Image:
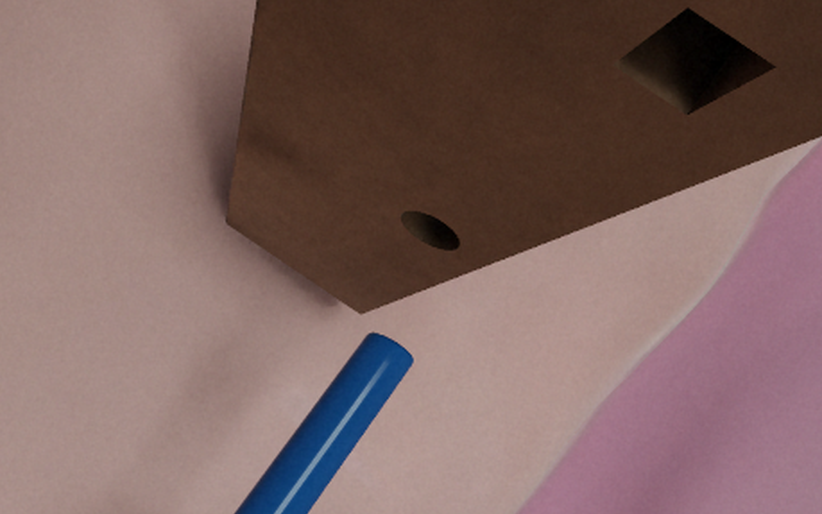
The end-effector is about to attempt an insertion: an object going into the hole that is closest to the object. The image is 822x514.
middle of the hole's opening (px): (429, 230)
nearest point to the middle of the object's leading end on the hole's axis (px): (357, 334)
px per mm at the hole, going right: 5.7

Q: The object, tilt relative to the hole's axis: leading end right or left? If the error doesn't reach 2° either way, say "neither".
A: neither

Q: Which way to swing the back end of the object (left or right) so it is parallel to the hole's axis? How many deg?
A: right, 1°

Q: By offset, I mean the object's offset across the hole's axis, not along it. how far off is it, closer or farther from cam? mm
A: closer, 8 mm

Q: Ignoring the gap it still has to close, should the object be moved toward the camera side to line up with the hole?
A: No
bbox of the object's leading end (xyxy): [369, 329, 416, 360]
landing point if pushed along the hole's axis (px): (471, 231)
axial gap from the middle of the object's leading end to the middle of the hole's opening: 22 mm
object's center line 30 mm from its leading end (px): (286, 492)
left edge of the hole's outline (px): (401, 215)
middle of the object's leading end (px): (392, 345)
